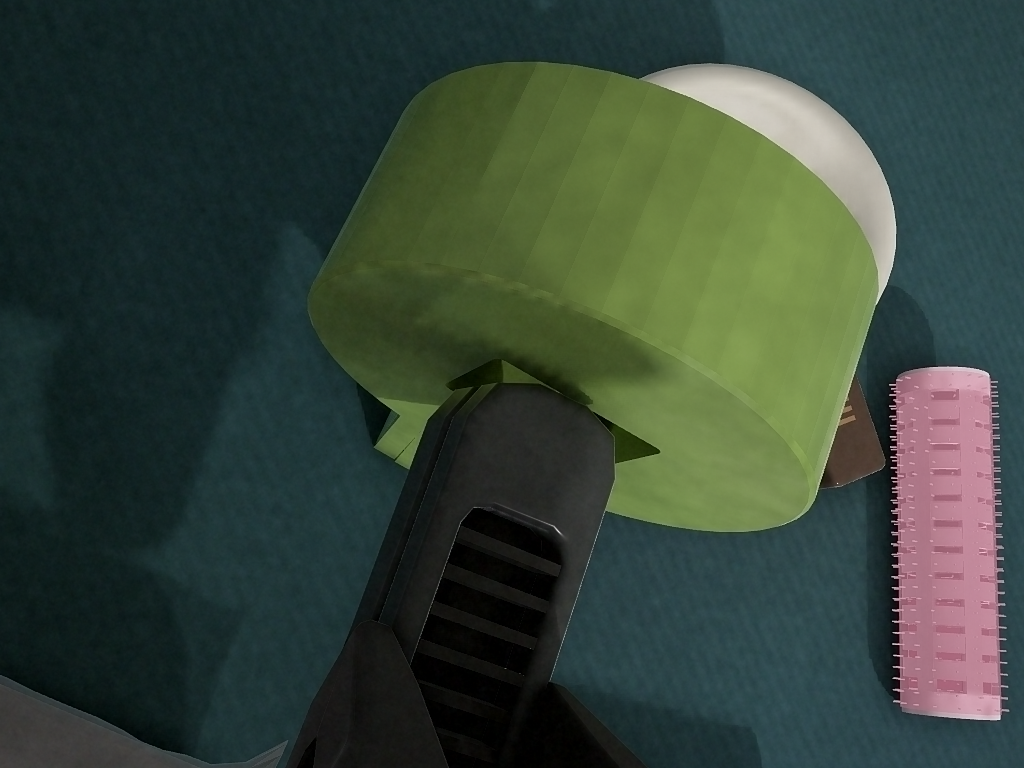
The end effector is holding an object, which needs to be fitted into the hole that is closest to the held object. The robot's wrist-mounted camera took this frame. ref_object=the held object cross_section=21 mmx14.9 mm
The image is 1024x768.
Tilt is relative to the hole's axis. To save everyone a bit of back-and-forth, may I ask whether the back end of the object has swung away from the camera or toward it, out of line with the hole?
Away

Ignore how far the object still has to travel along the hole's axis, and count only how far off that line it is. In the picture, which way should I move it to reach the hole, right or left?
right

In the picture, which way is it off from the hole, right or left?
left

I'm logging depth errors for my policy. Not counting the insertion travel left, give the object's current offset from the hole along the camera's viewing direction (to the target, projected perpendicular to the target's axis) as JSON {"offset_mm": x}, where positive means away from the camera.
{"offset_mm": -12.4}

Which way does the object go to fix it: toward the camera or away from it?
Away from the camera, 12.4 mm.

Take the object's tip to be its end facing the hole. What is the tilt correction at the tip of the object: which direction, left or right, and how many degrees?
Right, 4°
